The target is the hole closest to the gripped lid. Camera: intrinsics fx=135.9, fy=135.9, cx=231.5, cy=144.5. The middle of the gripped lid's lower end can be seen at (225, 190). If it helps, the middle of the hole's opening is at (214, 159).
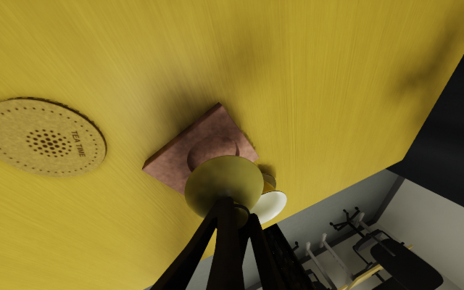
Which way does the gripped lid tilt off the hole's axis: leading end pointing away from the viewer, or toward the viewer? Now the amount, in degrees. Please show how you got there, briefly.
If it were straight, the gripped lid would be seen about 49° from end-on
It's seen about 41° from end-on
Its rear end leans 49 - 41 = 8° toward the viewer, so its leading end points away from the viewer
So: Away, 8 degrees
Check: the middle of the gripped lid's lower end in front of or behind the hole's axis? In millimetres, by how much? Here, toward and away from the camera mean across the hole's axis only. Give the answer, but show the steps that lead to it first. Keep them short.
Leading end at (225, 190), hole at (214, 159)
Gap along the axis ≈ 77.3 mm
Pushed straight in, it lands at (211, 150)
Its miss has a component of 9.3 px toward the viewer
Scale that way ≈ 0.56 px/mm
Offset = 9.3 / 0.56 = 16.6 mm
So: In front, 16.6 mm
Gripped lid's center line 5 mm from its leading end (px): (226, 193)
